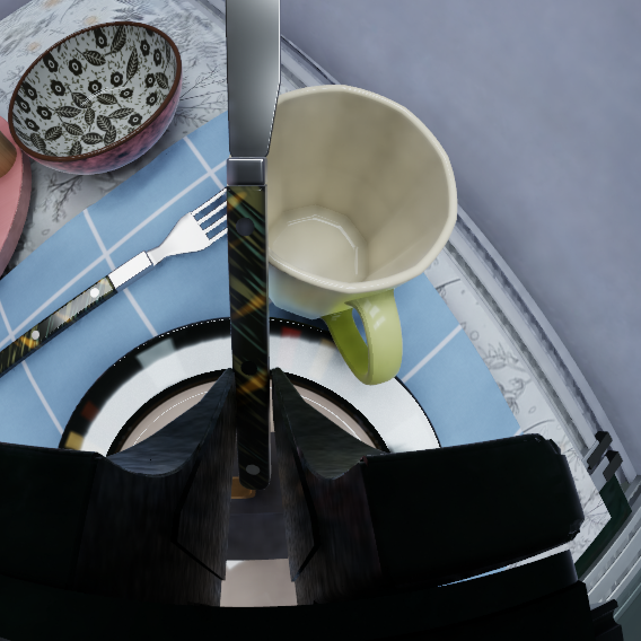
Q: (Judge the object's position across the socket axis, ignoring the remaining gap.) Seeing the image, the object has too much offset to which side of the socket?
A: The right

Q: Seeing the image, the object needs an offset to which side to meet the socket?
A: The left

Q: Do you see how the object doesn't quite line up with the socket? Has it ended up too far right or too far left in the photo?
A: It's ended up too far right.

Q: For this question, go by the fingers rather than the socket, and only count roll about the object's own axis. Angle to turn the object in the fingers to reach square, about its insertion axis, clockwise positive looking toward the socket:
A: -8°

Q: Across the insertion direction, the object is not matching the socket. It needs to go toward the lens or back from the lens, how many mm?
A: Back from the lens, 2.3 mm.

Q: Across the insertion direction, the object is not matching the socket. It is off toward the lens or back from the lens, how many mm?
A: Toward the lens, 2.3 mm.

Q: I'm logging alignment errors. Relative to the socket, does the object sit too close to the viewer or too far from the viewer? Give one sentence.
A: It sits too close to the viewer.

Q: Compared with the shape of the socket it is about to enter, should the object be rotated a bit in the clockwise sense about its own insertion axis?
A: No

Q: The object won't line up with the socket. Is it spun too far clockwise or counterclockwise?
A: It's spun 10° too far clockwise.

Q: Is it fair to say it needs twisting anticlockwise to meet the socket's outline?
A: Yes
